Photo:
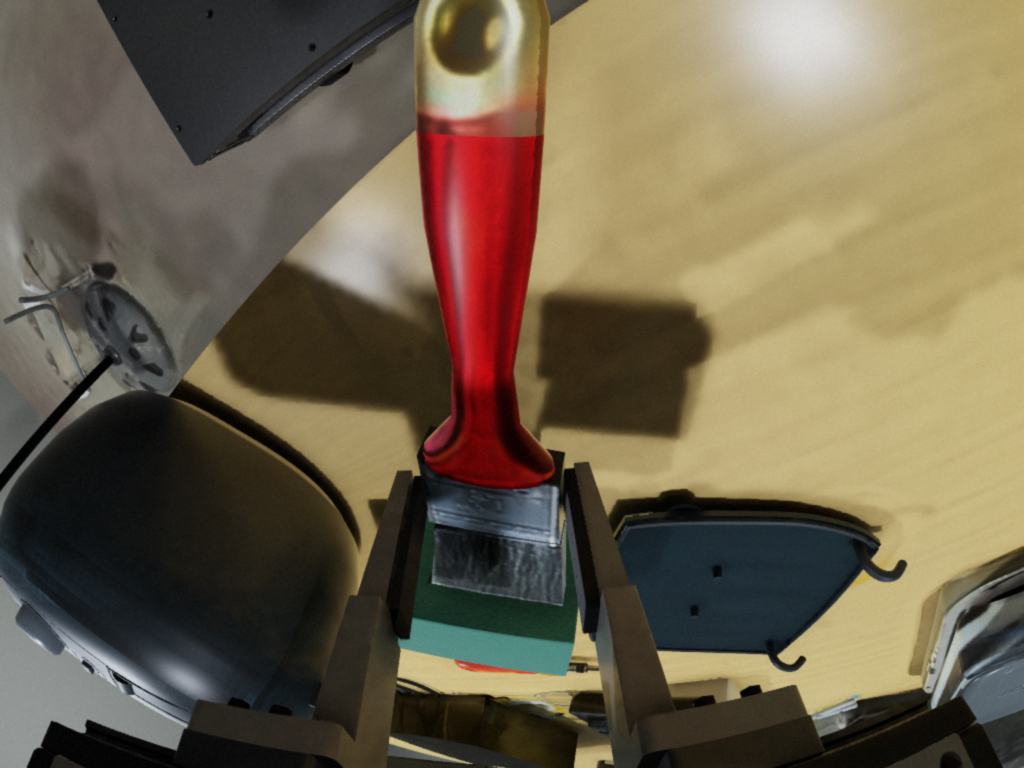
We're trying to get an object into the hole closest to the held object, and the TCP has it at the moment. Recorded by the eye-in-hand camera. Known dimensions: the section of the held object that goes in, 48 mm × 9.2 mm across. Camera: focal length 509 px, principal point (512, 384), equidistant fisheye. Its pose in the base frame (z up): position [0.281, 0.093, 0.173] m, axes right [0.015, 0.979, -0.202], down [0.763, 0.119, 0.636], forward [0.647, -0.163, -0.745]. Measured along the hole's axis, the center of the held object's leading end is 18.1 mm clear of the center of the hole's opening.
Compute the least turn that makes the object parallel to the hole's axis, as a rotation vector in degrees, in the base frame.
[0, 0, 0]
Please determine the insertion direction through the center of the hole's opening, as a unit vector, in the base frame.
[1.00, 0.00, 0.00]
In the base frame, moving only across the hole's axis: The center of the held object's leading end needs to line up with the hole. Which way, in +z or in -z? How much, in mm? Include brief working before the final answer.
Move right ≈ -2.5 mm, along [0.00, 0.95, -0.30]
Move away from the camera ≈ 11.5 mm, along [0.00, -0.30, -0.95]
z: -2.5 × -0.3 + 11.5 × -0.95 = -10.2 mm
Final answer: -z, 10.2 mm
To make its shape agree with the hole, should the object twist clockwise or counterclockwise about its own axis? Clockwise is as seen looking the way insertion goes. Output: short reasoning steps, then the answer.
Across its leading end, its midline runs from (434, 573) to (564, 595)
Matched to the hole, that would run from (434, 574) to (564, 593)
So it's rolled about 2° clockwise
Final answer: counterclockwise
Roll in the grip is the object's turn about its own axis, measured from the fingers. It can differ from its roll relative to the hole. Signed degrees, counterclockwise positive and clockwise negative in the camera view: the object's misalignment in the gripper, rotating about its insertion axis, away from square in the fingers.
-13°
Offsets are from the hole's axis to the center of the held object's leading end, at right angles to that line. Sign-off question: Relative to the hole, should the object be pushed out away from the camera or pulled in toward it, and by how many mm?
Out away from the camera, 11.5 mm
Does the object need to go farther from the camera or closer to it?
Farther from the camera, by 11.5 mm.
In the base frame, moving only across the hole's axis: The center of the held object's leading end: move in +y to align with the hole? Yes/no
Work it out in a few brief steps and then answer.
Move right ≈ -2.5 mm, along [0.00, 0.95, -0.30]
Move away from the camera ≈ 11.5 mm, along [0.00, -0.30, -0.95]
y: -2.5 × 0.95 + 11.5 × -0.3 = -5.8 mm
Final answer: no
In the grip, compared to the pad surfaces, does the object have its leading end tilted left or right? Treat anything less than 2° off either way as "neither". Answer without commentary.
neither
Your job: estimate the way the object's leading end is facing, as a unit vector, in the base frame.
[1.00, 0.00, -0.01]
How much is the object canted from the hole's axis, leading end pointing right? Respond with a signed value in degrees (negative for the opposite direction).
0
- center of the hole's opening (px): (491, 581)
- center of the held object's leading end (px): (498, 585)
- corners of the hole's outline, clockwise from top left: (434, 558), (555, 576), (551, 602), (427, 583)
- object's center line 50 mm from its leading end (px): (491, 506)
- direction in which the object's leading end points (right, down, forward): [0.02, 0.76, 0.65]
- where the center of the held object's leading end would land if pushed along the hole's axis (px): (500, 605)
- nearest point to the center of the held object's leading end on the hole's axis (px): (488, 559)
